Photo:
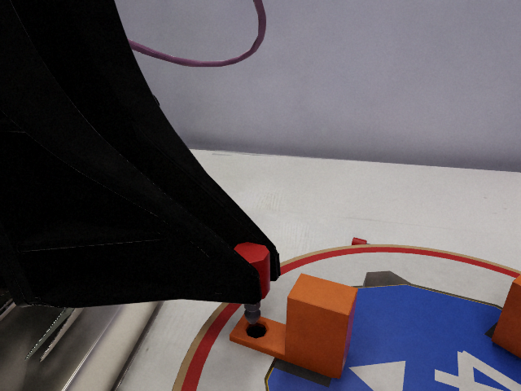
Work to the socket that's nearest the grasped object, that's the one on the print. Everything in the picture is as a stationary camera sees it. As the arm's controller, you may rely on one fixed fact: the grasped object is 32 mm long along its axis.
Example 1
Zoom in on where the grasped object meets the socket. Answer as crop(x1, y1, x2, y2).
crop(210, 270, 310, 370)
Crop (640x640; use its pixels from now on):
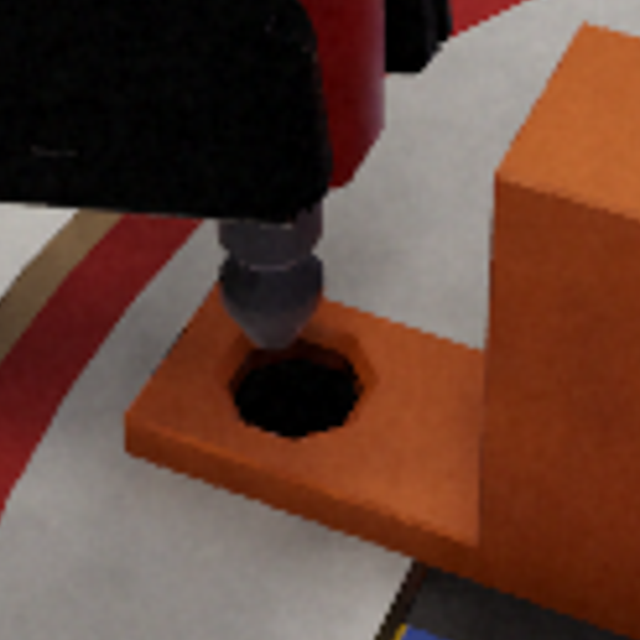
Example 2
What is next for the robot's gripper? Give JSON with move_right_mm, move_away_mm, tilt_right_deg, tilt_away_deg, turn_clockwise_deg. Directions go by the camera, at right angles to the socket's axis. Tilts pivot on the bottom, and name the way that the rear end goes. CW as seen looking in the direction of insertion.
{"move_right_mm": 1.3, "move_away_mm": 1.8, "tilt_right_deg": 1, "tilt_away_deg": 1, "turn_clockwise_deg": 0}
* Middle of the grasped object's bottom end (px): (274, 337)
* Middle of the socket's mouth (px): (295, 376)
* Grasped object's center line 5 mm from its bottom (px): (271, 271)
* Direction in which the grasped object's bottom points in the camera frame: [0.02, 0.90, 0.44]
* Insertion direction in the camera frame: [-0.01, 0.90, 0.43]
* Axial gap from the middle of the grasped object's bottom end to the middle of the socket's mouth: 4.8 mm
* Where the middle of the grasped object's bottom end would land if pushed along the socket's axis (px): (274, 399)
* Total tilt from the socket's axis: 2°
